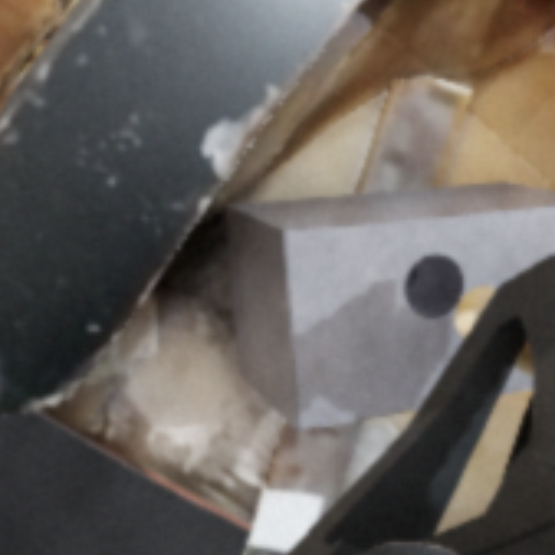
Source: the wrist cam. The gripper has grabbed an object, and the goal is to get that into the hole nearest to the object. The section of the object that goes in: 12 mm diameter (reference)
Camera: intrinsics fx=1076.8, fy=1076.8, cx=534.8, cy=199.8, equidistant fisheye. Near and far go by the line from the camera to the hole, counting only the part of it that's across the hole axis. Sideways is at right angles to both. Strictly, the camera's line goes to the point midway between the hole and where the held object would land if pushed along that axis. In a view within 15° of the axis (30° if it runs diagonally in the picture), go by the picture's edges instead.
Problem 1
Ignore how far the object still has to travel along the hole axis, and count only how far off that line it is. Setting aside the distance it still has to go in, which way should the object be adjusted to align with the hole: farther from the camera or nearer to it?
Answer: Nearer
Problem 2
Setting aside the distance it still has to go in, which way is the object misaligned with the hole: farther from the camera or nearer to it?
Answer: Farther
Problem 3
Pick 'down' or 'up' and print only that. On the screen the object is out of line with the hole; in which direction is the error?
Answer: down
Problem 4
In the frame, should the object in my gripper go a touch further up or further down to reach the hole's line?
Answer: up
